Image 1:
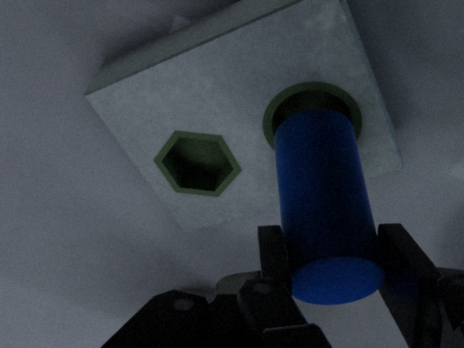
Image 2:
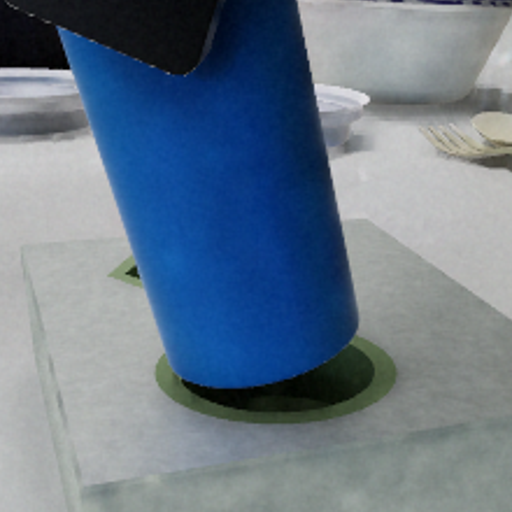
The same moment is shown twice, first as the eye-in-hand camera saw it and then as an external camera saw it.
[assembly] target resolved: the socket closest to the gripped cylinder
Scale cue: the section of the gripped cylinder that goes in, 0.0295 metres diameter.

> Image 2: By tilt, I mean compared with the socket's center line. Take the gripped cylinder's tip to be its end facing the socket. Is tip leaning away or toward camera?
away

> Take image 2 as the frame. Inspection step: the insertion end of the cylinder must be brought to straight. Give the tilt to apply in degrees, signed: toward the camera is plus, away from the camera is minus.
4.7°

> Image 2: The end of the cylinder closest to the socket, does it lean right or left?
It leans right.

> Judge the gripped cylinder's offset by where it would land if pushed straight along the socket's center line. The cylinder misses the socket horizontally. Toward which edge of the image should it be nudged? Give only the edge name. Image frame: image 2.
right

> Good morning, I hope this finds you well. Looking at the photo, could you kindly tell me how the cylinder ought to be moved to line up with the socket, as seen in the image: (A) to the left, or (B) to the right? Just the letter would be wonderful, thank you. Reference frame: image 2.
B

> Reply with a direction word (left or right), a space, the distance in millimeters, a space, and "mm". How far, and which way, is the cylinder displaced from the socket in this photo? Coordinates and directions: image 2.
left 1.9 mm
